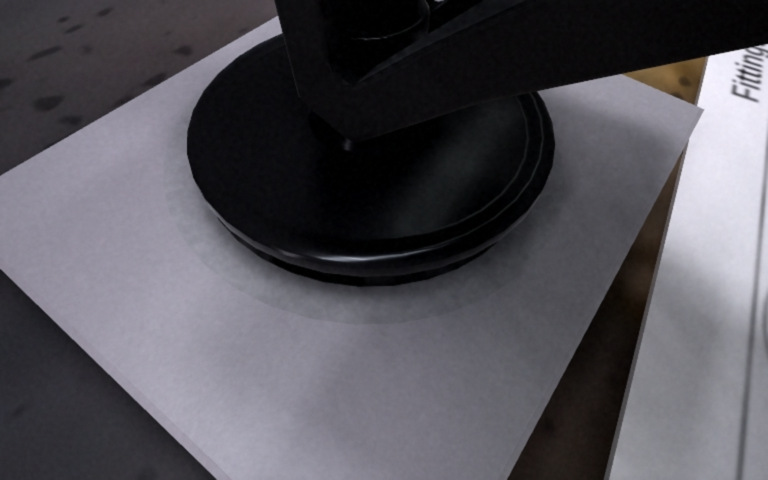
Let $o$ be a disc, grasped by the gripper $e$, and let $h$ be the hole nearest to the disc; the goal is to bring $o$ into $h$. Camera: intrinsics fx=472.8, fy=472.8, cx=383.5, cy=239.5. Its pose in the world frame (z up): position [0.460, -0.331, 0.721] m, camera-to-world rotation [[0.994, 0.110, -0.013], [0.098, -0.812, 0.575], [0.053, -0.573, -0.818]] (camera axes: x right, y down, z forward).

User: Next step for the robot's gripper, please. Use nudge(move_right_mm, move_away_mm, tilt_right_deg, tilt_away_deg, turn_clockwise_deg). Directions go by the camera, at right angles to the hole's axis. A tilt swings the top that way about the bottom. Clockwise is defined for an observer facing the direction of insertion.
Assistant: nudge(-0.8, 4.0, 2, 0, 0)
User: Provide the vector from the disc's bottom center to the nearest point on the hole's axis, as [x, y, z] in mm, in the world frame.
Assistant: [-1.1, 3.9, 0.0]
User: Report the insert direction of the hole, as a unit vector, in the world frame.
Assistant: [0.00, 0.00, -1.00]
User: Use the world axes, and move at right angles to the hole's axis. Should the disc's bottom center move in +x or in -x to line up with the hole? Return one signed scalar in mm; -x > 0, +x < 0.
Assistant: 1
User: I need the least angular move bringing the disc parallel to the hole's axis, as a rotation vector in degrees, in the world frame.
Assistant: [0, 2, 0]
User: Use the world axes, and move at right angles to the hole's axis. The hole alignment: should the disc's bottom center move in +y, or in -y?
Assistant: +y
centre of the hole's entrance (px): [368, 144]
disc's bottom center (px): [372, 127]
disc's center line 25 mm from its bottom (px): [371, 15]
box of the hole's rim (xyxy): [200, 49, 528, 286]
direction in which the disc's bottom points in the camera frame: [-0.02, 0.58, 0.81]
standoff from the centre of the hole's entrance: 9 mm
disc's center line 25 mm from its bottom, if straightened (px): [377, 16]
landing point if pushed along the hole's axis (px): [371, 157]
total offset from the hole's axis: 4 mm
